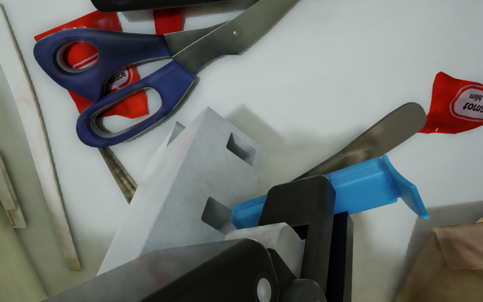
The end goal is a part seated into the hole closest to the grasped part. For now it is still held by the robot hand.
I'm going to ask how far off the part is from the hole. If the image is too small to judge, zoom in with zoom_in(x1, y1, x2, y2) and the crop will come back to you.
zoom_in(160, 52, 410, 302)
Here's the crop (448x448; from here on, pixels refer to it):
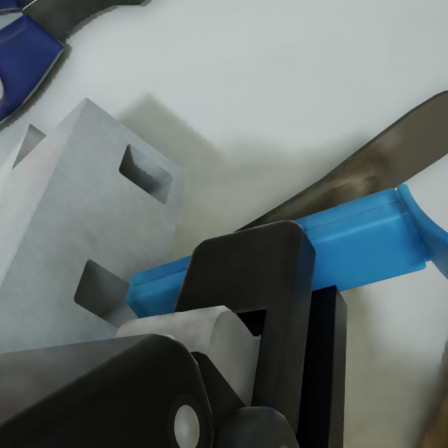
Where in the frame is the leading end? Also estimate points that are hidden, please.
(144, 307)
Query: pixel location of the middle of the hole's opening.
(110, 297)
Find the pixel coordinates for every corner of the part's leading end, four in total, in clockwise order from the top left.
(131, 273), (163, 312), (157, 342), (123, 302)
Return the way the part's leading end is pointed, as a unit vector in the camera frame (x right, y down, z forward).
[-0.83, 0.34, 0.44]
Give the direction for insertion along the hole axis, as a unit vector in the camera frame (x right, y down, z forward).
[-0.62, 0.45, 0.65]
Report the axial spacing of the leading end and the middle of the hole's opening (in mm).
2.9
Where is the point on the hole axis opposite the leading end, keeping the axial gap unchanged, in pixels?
(118, 292)
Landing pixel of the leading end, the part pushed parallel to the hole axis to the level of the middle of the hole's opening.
(136, 311)
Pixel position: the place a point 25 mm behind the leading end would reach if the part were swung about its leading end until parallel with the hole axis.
(228, 267)
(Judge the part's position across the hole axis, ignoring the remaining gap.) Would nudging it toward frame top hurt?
No
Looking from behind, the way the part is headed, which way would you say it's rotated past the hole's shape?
Clockwise.
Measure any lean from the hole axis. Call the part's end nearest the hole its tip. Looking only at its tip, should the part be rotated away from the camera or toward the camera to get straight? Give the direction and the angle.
Away from the camera, 16.3°
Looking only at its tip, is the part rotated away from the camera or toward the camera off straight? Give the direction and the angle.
Toward the camera, 16.3°
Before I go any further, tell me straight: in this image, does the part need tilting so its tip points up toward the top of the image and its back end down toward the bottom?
No
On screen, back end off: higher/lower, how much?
Lower, 8.4°
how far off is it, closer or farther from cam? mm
farther, 4.8 mm
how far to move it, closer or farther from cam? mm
closer, 4.8 mm
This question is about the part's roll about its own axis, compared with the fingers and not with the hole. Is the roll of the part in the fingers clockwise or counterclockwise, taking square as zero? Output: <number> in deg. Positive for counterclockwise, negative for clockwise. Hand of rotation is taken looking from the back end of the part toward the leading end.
0.9
